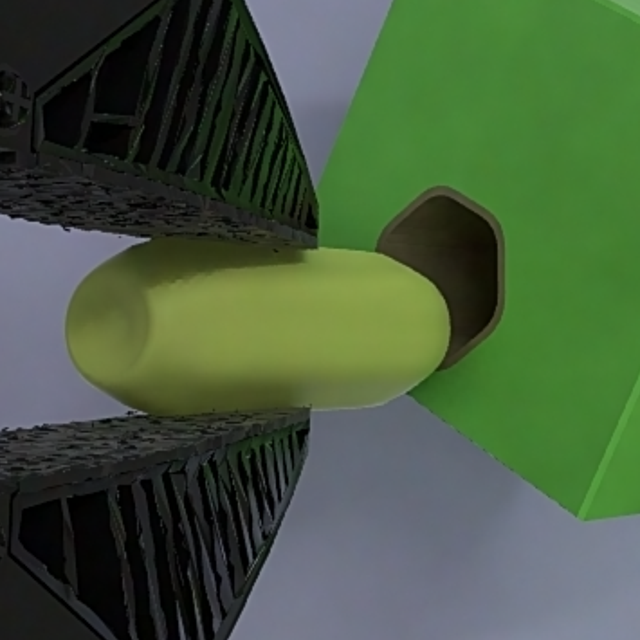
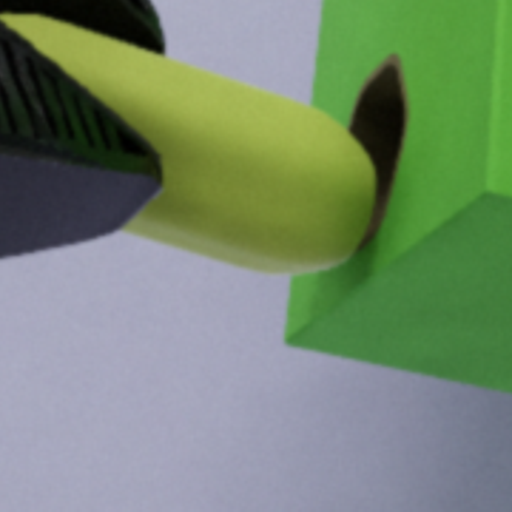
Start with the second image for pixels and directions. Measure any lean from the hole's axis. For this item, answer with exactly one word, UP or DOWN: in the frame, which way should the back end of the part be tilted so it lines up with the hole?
DOWN
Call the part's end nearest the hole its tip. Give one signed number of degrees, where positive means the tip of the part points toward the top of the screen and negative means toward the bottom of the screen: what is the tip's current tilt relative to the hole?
-5
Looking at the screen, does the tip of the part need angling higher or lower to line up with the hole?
Higher
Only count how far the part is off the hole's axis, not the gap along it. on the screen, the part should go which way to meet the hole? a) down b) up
b
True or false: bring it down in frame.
False
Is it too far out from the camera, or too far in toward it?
Too far in toward the camera, 3.6 mm.
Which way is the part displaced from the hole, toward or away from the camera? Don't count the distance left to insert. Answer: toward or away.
toward
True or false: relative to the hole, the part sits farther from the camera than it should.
False
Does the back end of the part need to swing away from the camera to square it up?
Yes
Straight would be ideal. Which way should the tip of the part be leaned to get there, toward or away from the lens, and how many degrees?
Toward the lens, 5°
